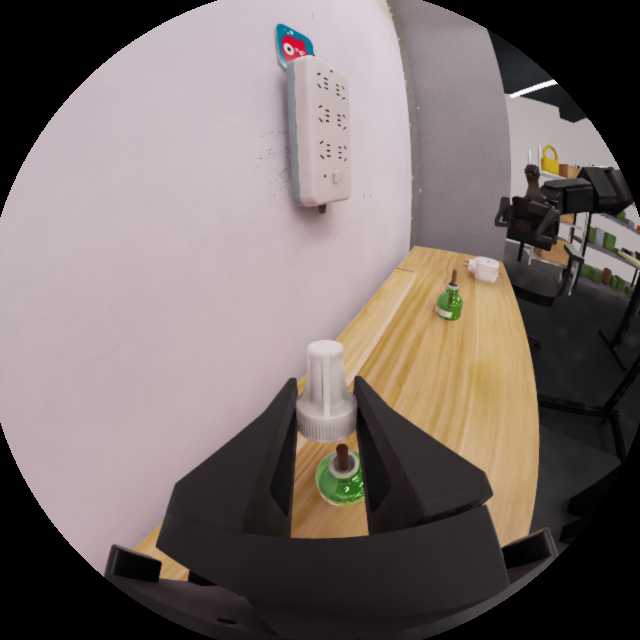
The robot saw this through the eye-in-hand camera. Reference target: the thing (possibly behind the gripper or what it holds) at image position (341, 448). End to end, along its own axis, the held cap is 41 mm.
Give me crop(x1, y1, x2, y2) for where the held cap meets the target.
crop(250, 350, 370, 470)
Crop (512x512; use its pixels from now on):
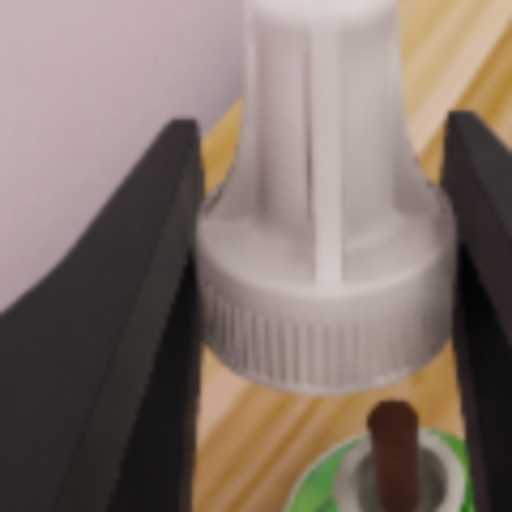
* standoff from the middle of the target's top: 31.2 mm
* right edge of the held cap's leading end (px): (454, 303)
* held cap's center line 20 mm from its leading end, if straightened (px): (308, 211)

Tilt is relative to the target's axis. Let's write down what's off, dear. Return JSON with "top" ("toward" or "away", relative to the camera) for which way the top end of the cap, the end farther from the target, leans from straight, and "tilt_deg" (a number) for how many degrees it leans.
{"top": "away", "tilt_deg": 20}

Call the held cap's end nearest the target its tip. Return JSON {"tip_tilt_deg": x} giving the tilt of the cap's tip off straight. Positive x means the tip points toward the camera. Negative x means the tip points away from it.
{"tip_tilt_deg": 20}

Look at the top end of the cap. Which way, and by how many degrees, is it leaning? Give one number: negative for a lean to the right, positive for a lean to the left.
-6°
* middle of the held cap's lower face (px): (327, 312)
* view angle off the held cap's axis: 51°
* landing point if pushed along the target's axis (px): (347, 421)
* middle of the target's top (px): (392, 420)

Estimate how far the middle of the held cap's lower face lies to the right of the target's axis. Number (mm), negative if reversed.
-6.1
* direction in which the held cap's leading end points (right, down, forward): [0.03, 0.97, 0.22]
